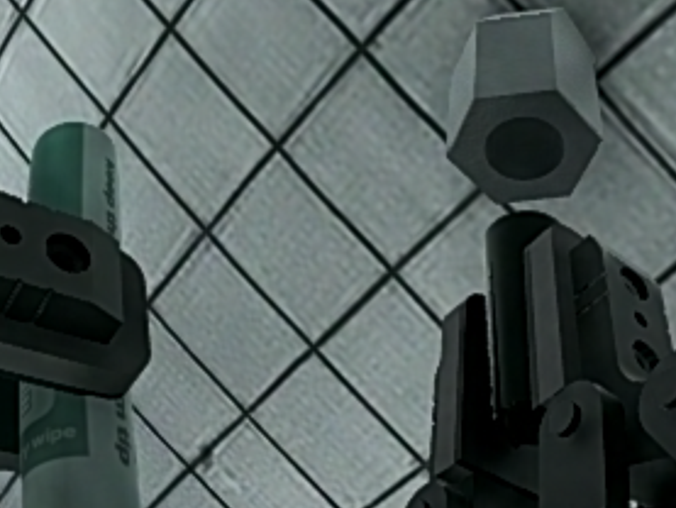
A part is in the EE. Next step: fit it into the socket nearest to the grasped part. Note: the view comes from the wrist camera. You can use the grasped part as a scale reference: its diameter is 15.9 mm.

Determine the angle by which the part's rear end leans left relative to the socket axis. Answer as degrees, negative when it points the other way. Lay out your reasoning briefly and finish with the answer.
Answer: Leading end at [525, 240]
30 mm back along its center line: [533, 366]
If it were straight, that would be at [529, 364]
The difference has a component of 4.6 px right
At about 6.05 px/mm, that's 4.6 / 6.05 = 0.8 mm
Its rear end leans asin(0.8 / 30) = 2° that way, so its leading end points left
Answer: -2
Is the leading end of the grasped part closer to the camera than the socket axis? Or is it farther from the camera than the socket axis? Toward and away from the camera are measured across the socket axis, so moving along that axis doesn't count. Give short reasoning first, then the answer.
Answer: Leading end at [525, 240], socket at [524, 149]
Gap along the axis ≈ 24.8 mm
Pushed straight in, it lands at [522, 158]
Its miss has a component of 8.9 px farther from the camera
Scale that way ≈ 3.83 px/mm
Offset = 8.9 / 3.83 = 2.3 mm
Answer: farther
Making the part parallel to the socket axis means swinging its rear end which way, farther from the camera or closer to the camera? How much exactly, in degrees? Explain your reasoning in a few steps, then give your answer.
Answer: If it were straight, the part would be seen about 43° from end-on
It's seen about 44° from end-on
Its rear end leans 44 - 43 = 1° farther from the camera, so its leading end points closer to the camera
Answer: closer, 1°
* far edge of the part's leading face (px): [526, 270]
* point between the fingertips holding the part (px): [541, 321]
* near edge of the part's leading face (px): [524, 209]
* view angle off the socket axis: 38°
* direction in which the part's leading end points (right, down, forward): [-0.04, -0.69, 0.72]
